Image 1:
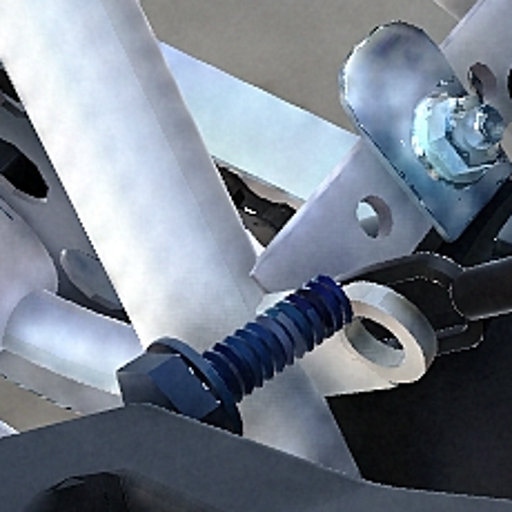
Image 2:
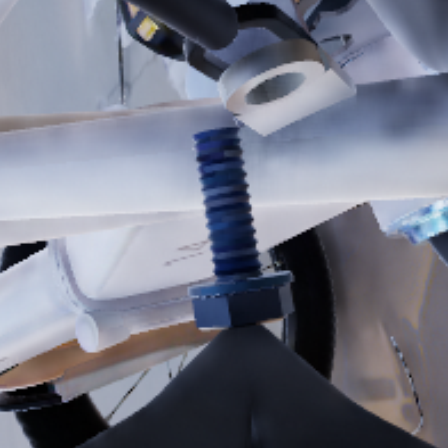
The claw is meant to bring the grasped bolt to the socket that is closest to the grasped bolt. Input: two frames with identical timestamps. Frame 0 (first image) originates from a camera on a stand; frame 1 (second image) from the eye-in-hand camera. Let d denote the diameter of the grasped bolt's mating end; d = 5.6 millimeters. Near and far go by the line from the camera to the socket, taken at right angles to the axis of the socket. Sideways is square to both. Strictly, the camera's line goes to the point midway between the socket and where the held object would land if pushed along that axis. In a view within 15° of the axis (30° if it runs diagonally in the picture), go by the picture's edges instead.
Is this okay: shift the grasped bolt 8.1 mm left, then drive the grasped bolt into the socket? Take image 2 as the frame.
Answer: Not yet. That move goes the wrong way. Swing the grasped bolt's tail end 11° right and 10° towards the camera, pivoting on its leading end. Shift the grasped bolt 8.1 mm right. Then slide it straight in.

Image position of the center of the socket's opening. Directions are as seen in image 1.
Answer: (374, 342)

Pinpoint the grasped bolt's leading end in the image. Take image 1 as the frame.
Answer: (332, 300)

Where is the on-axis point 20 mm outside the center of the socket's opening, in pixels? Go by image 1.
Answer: (268, 486)

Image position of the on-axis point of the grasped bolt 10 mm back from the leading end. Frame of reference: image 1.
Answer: (256, 352)

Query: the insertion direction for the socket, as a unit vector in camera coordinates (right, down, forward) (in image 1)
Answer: [0.44, -0.70, 0.56]

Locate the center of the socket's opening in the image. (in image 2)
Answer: (275, 88)

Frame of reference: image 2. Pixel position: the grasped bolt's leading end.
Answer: (215, 133)

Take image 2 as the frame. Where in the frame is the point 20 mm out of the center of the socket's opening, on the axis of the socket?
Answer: (337, 250)

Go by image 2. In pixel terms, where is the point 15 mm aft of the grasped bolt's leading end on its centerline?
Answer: (236, 261)

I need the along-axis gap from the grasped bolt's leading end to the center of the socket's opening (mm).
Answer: 2.6

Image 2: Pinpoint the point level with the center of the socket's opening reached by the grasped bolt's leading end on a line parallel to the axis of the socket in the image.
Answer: (208, 113)

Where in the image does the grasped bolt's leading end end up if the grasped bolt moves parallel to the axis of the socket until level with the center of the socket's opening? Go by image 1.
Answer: (345, 283)
